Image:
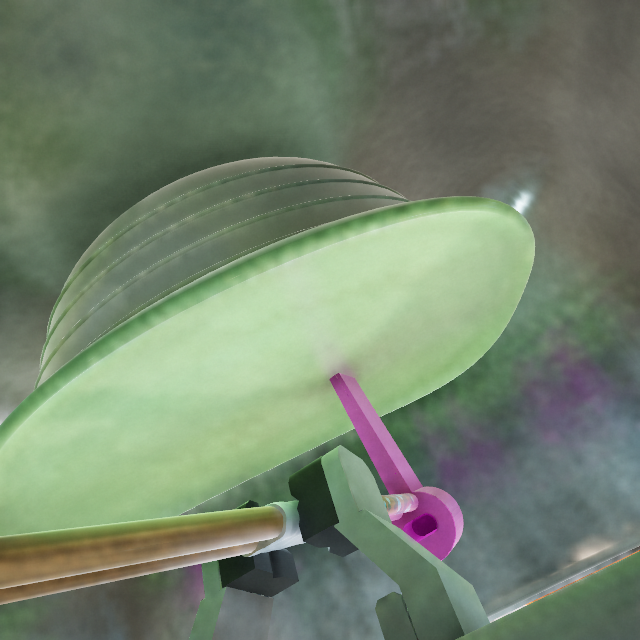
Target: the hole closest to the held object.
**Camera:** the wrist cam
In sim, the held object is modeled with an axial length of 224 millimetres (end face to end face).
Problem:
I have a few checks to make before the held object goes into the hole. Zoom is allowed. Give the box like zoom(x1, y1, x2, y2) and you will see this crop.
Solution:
zoom(330, 440, 460, 570)
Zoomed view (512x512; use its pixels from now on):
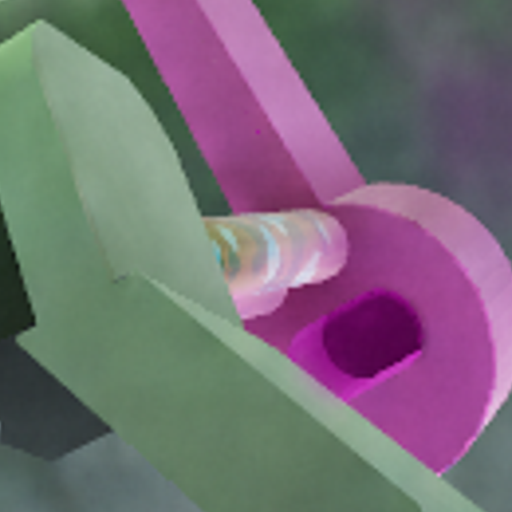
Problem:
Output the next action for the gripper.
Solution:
Swing the held object's tail end 4.1° down in the image, pivoting on its leading end. Move the held object 6.2 mm right and 8.2 mm down in the image. Then slide it straight in.
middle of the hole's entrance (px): x=354, y=347
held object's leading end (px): x=289, y=261
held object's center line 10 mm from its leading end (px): x=263, y=265
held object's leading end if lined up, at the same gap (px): x=352, y=349
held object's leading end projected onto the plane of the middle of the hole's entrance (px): x=292, y=260
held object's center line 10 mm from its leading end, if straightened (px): x=266, y=273
